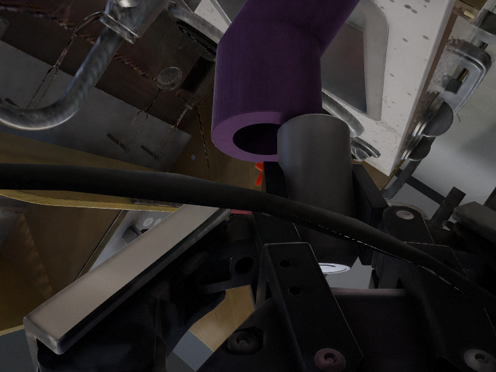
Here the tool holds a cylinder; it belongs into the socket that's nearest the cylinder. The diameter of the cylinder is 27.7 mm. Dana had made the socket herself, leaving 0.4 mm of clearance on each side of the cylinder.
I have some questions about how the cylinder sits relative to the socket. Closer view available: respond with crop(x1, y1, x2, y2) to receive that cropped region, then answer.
crop(140, 30, 400, 290)
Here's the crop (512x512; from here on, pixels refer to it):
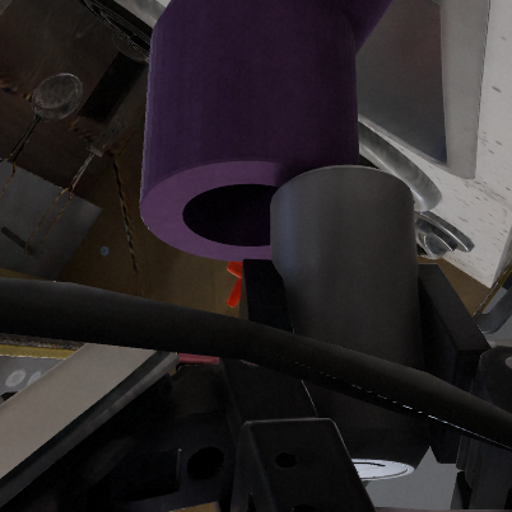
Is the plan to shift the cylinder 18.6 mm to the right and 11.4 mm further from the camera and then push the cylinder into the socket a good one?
No. That move goes the wrong way. Shift the cylinder 18.6 mm to the left and 11.4 mm further from the camera. Then push it straight in.
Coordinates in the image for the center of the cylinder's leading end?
[340, 194]
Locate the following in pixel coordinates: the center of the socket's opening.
[249, 217]
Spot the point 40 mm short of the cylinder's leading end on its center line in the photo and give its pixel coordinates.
[348, 391]
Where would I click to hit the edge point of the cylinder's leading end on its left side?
[272, 196]
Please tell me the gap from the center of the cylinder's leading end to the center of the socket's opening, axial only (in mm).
1.3 mm
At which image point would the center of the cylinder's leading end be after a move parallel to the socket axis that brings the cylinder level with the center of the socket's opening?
[340, 189]
